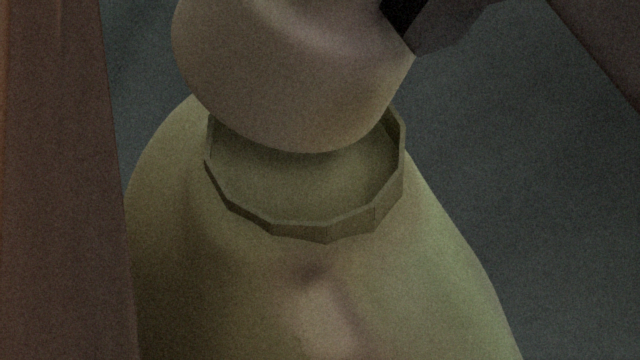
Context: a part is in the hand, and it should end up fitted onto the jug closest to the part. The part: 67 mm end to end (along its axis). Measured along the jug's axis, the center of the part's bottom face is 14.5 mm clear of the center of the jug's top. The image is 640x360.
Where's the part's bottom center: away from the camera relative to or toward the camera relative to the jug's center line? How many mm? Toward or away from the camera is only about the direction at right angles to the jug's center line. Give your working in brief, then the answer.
Bottom at [278, 61], jug at [305, 141]
Gap along the axis ≈ 14.5 mm
Pushed straight on, it lands at [279, 95]
Its miss has a component of 46.3 px away from the camera
Scale that way ≈ 3.23 px/mm
Offset = 46.3 / 3.23 = 14.3 mm
Answer: away, 14.3 mm
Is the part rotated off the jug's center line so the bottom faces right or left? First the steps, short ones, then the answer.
Bottom at [278, 61]
20 mm back along its center line: [307, 11]
If it were straight, that would be at [277, 11]
The difference has a component of 30.3 px right
At about 4.12 px/mm, that's 30.3 / 4.12 = 7.4 mm
Its rear end leans asin(7.4 / 20) = 22° that way, so its bottom points left
Answer: left
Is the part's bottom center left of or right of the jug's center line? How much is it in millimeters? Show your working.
Bottom at [278, 61], jug at [305, 141]
Gap along the axis ≈ 14.5 mm
Pushed straight on, it lands at [279, 95]
Its miss has a component of 25.2 px left
Scale that way ≈ 3.96 px/mm
Offset = 25.2 / 3.96 = 6.4 mm
Answer: left, 6.4 mm
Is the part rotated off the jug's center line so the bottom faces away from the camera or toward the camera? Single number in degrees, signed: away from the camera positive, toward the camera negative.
-3
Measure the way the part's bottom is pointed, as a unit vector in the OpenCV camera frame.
[-0.37, 0.57, 0.74]
